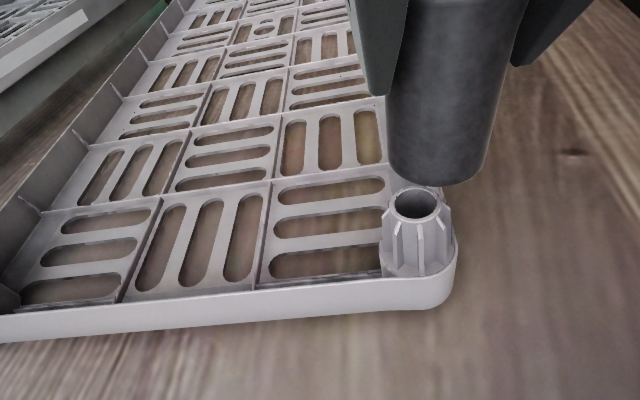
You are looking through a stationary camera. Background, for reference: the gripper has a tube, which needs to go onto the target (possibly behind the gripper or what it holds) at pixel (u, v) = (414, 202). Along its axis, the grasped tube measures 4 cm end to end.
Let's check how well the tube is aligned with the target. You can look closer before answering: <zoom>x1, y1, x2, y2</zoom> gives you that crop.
<zoom>300, 0, 610, 310</zoom>
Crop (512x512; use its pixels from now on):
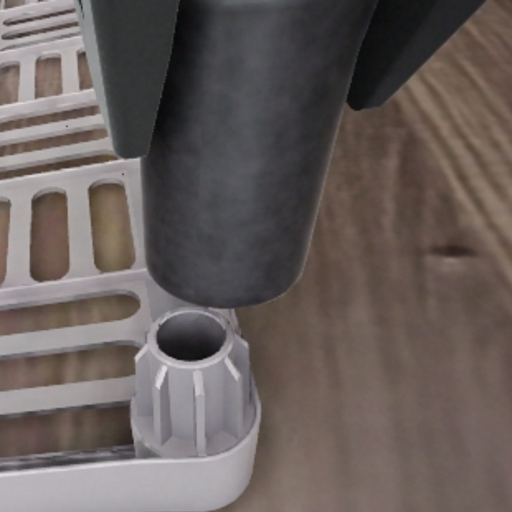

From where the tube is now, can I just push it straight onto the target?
No. Swing the tube's top 4 deg left and 6 deg towards the camera, pivoting on its lower end. Move the tube 5 mm left. Then slide it straight on.

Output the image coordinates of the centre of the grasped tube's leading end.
[221, 265]

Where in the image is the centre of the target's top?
[189, 334]

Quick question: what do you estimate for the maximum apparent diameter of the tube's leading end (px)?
158 px

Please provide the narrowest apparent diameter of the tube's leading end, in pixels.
87 px

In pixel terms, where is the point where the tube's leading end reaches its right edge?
[302, 266]

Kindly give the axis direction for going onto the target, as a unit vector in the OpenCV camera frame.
[0.20, 0.69, 0.70]

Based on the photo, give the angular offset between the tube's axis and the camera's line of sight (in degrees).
55 deg

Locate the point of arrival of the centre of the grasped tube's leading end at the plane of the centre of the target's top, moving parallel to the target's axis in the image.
[220, 334]

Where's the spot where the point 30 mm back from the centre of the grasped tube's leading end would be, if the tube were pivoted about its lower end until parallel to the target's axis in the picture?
[224, 69]

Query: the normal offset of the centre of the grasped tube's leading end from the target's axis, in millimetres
5 mm
